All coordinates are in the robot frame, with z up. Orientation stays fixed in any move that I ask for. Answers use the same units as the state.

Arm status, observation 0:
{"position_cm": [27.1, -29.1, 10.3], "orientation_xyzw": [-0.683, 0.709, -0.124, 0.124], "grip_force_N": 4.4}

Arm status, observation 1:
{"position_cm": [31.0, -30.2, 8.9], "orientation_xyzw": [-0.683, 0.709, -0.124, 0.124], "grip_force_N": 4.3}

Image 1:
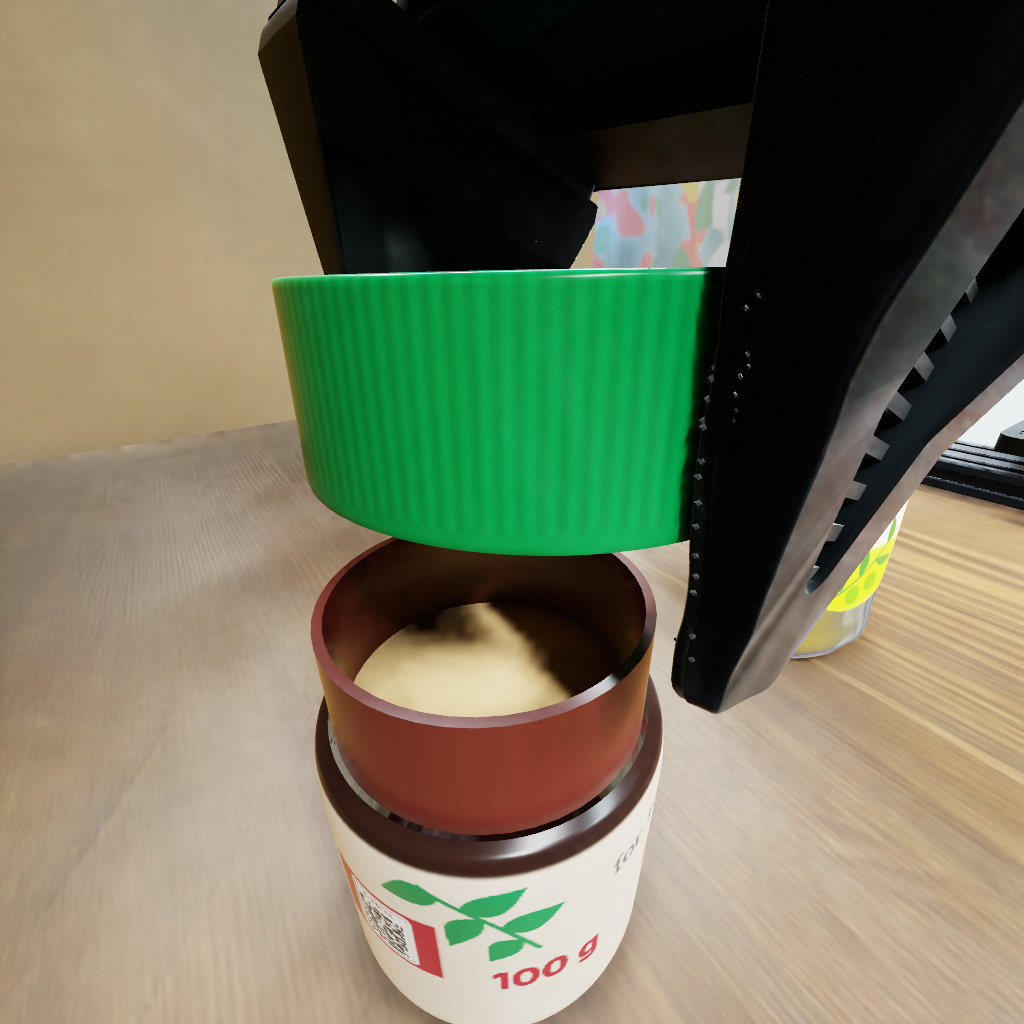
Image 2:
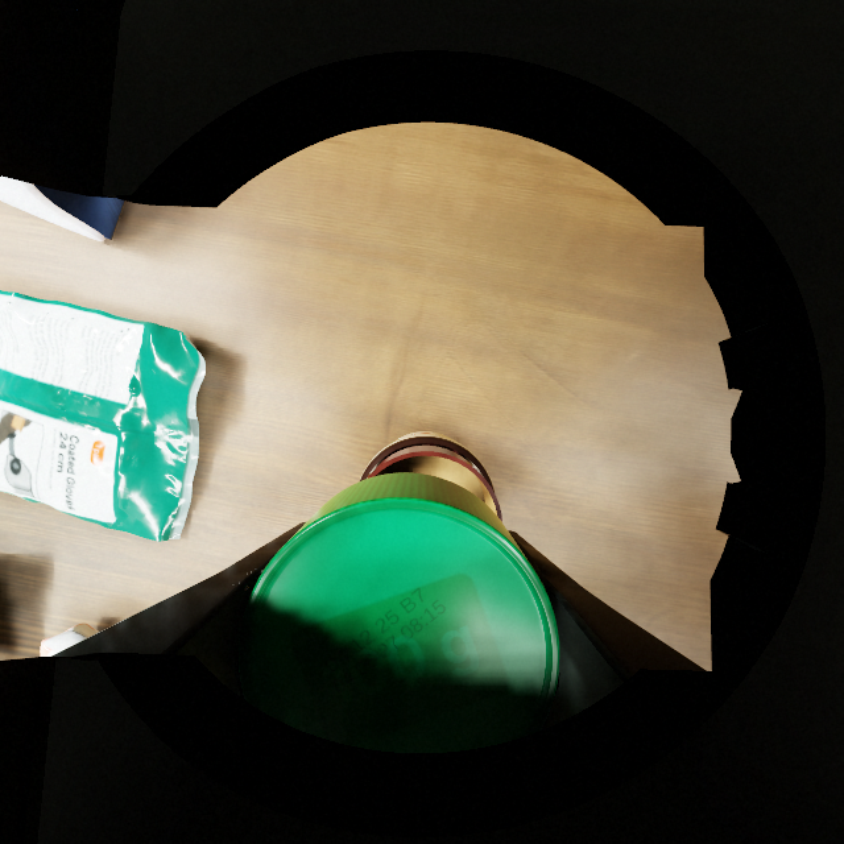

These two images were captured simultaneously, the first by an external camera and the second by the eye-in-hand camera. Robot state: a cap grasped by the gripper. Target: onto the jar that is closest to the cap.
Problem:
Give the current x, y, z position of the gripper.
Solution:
[31.0, -30.2, 8.9]
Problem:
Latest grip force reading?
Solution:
4.3 N
